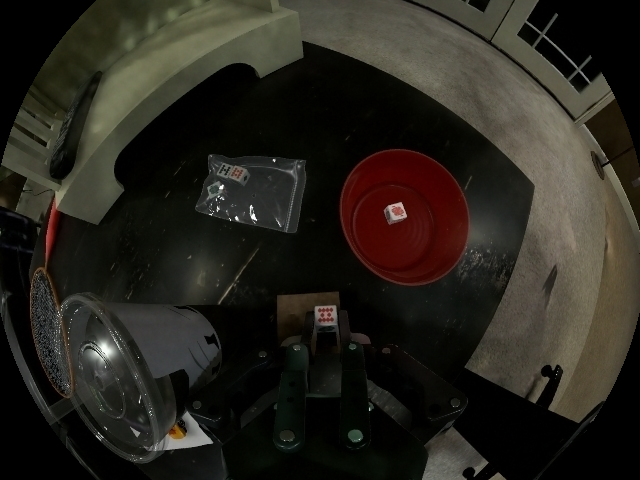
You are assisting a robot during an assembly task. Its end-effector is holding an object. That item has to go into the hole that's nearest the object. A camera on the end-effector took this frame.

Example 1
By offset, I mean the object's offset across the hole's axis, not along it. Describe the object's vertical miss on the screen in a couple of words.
Too far up
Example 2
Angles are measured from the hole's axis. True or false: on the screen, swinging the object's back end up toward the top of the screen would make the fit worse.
True
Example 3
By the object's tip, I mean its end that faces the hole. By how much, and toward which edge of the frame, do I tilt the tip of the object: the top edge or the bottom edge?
14° toward the top edge
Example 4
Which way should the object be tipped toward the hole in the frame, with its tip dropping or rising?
rising
